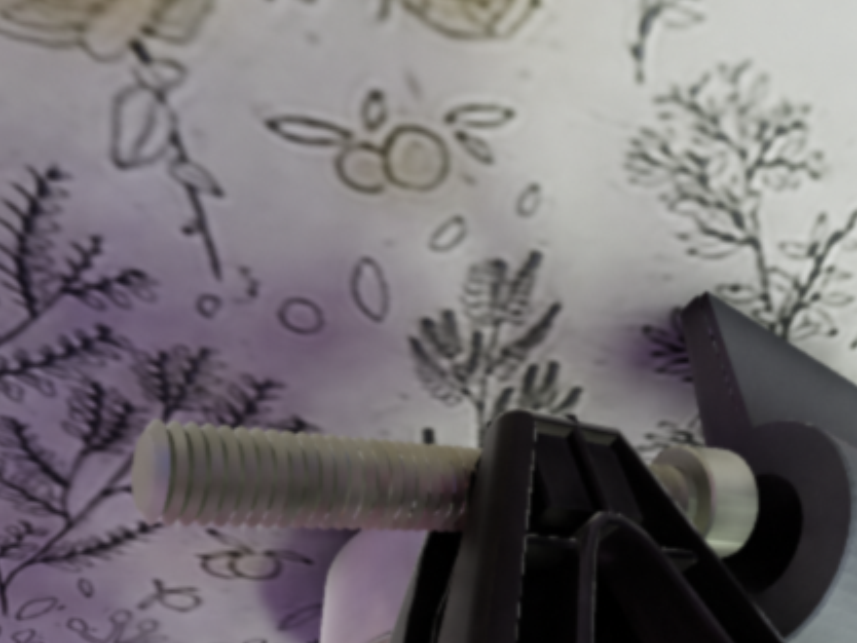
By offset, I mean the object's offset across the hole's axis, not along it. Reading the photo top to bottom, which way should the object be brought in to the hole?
Toward the bottom
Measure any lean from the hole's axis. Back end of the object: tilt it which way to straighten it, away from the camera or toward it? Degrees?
Away from the camera, 7°
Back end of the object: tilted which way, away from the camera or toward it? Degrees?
Toward the camera, 7°
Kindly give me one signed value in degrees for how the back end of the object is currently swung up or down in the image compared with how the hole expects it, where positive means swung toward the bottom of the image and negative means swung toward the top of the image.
+14°
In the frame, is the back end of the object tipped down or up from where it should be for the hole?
down
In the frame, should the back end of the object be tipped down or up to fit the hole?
up
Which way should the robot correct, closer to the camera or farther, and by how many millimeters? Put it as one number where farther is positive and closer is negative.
-3 mm
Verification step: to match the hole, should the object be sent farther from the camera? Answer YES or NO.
NO
